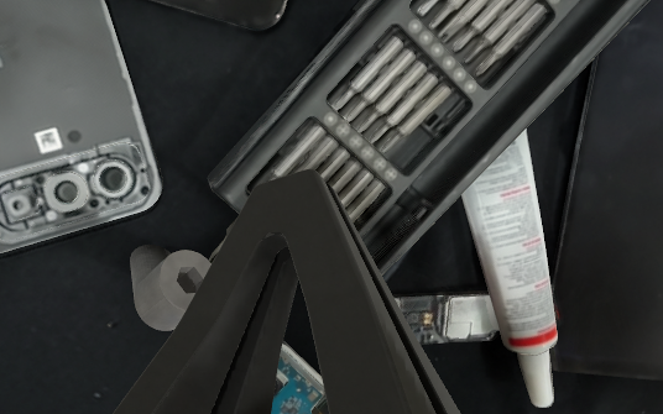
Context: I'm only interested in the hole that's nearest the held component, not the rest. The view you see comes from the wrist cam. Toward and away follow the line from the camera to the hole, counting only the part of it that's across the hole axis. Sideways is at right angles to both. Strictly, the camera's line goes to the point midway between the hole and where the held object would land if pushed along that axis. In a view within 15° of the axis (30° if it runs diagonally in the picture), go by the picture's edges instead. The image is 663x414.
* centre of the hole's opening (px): (190, 279)
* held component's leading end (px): (211, 261)
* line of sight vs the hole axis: 32 degrees
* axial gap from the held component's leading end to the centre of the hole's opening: 18 mm
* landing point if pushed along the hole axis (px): (178, 287)
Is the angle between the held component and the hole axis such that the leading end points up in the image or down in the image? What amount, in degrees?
Unclear from this view: somewhere between 3 degrees down and 32 degrees down. A closer look or another angle would help.
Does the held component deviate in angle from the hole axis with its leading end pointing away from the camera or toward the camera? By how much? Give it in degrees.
Can't tell exactly from this view: probably between 41 degrees toward and 11 degrees toward. I'd look again from closer, or from another side.
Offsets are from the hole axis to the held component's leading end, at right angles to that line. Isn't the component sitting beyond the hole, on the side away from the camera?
No
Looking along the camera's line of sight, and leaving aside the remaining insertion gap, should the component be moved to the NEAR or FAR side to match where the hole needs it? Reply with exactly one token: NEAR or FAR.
FAR
